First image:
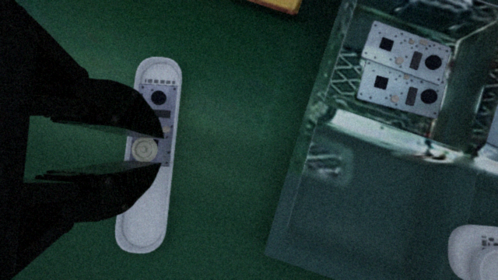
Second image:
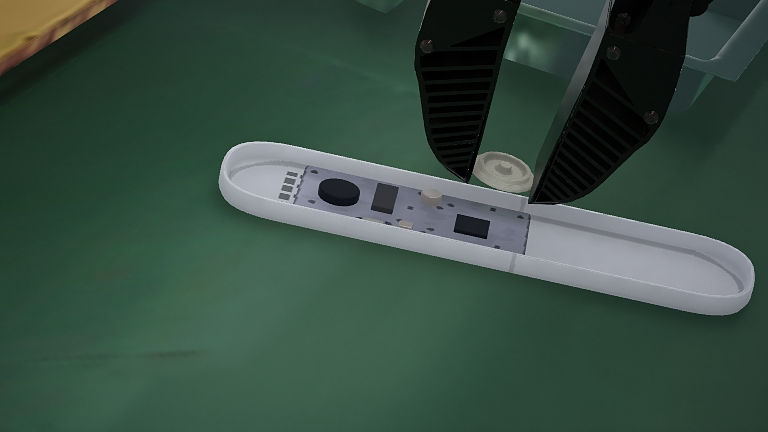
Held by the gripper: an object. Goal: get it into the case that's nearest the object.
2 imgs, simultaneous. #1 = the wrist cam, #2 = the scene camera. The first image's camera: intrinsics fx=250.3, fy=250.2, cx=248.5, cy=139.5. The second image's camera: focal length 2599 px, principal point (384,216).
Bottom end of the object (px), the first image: (145,149)
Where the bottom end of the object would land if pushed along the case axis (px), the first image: (152,151)
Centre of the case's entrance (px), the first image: (149,149)
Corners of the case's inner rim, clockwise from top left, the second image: (240,136), (747,247), (747,304), (219,188)
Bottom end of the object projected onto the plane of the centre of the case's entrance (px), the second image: (492,216)
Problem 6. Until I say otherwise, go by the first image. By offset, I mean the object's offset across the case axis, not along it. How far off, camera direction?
2.3 mm too close to the camera.
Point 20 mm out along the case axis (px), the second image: (502,155)
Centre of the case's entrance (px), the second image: (488,218)
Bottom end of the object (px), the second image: (502,174)
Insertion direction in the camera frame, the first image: [-0.01, 0.14, 0.99]
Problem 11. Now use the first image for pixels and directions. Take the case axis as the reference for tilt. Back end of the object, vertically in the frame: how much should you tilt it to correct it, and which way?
5.7°, up
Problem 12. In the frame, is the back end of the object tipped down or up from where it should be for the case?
down
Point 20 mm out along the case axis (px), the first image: (138,146)
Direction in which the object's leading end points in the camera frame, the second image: [-0.27, 0.83, 0.48]
